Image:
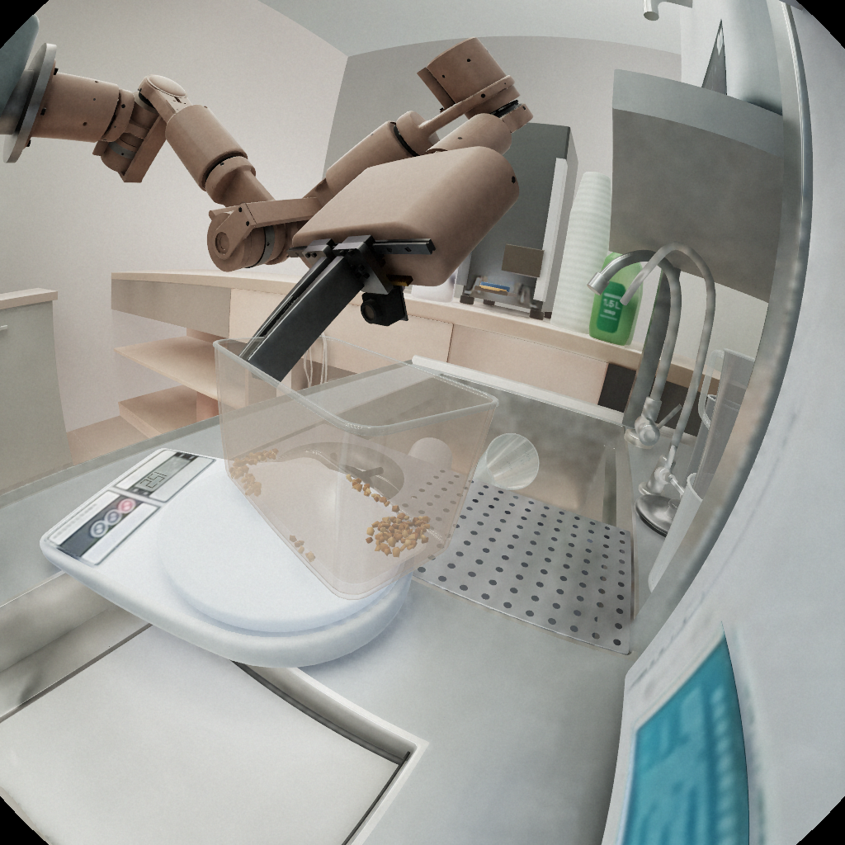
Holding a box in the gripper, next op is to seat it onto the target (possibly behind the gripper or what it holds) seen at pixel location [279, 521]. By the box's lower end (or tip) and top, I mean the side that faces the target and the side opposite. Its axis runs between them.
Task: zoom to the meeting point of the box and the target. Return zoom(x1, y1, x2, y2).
zoom(70, 230, 570, 730)
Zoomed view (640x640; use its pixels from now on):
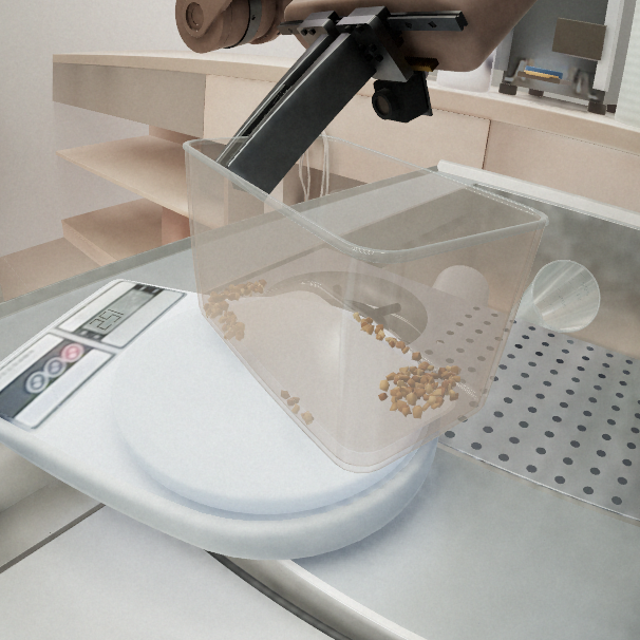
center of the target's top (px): (267, 372)
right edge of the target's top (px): (423, 371)
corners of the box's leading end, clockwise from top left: (194, 307), (311, 279), (492, 405), (354, 486)
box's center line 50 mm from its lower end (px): (332, 247)
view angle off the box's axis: 55 degrees
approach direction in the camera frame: [-0.15, 0.92, 0.36]
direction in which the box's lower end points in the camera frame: [-0.16, 0.92, 0.35]
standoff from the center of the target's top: 10.2 mm
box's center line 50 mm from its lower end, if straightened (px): (330, 247)
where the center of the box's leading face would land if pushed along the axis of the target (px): (324, 374)
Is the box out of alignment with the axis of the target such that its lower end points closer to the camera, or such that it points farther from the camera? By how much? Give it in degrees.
0 degrees
